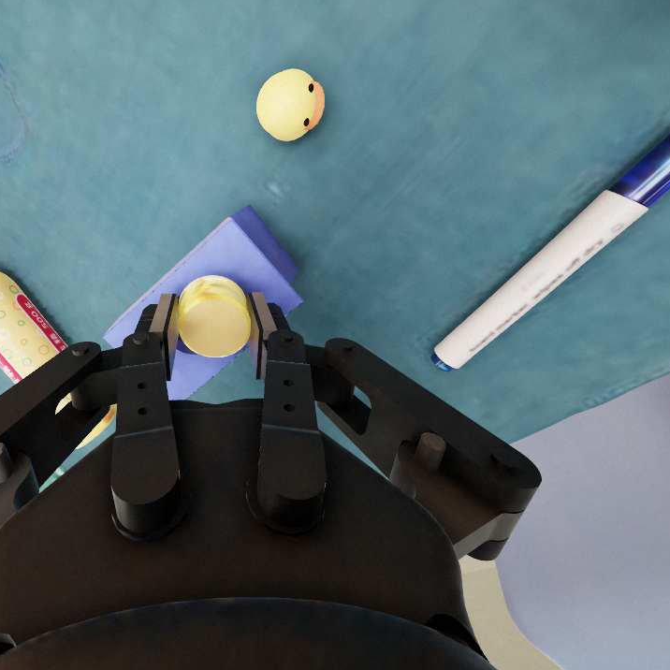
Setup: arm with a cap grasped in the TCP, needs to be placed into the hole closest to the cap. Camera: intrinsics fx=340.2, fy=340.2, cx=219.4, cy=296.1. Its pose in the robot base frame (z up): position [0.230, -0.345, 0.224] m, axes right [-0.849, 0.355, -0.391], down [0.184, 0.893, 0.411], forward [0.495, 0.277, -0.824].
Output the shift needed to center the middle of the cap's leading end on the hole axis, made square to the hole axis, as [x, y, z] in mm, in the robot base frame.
[11.2, 7.9, 6.2]
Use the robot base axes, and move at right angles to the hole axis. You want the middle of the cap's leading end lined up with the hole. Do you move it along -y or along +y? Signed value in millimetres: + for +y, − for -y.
7.9
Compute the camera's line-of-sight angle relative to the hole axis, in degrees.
18.9
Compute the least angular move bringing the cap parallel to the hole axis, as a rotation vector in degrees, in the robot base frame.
[8, -3, 4]
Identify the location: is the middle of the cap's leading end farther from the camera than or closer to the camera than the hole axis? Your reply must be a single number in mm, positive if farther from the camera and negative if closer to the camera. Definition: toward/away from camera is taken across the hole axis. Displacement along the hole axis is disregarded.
-12.4
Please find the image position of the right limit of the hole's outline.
[228, 325]
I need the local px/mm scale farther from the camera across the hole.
1.8
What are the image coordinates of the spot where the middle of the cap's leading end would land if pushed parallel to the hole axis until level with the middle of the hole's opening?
[212, 301]
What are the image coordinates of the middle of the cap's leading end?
[212, 306]
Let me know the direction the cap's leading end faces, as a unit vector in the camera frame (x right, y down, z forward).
[-0.04, -0.40, 0.92]
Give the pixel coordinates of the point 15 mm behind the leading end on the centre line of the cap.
[213, 320]
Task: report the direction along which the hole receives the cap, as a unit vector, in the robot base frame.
[0.46, 0.04, -0.89]
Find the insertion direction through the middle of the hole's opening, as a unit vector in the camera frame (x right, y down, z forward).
[-0.03, -0.24, 0.97]
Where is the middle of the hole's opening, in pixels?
[195, 324]
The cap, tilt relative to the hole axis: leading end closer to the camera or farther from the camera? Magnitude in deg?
9.2° closer
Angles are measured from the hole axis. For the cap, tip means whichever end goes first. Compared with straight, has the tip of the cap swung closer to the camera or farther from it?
closer
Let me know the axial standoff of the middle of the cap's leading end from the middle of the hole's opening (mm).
9.1
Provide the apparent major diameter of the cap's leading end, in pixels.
68
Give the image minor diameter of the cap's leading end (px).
60
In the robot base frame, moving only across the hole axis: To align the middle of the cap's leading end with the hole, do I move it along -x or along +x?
+x
